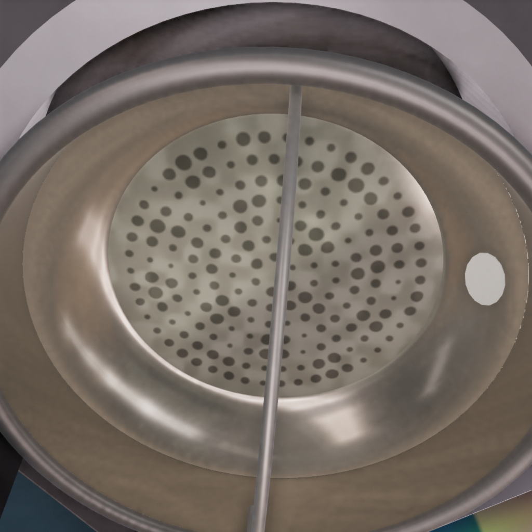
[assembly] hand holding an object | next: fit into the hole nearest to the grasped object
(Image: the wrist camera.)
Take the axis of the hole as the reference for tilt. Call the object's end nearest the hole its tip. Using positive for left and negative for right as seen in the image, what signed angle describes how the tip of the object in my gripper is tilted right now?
-6°

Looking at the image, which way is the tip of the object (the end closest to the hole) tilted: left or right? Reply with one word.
right

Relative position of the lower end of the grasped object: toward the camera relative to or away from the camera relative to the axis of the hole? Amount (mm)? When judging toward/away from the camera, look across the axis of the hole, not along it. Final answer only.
toward, 3.3 mm

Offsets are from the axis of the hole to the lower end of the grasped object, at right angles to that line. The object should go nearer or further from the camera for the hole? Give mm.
Further, 3.3 mm.

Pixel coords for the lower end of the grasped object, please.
[273, 271]

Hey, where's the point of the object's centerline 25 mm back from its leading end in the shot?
[261, 469]

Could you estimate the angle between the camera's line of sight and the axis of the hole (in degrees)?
34°

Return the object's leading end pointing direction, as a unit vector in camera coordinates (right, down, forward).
[0.04, -0.54, 0.84]

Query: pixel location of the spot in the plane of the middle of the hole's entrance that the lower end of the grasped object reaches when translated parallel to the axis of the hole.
[272, 259]

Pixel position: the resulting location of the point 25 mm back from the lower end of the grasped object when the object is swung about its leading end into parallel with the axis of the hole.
[299, 468]
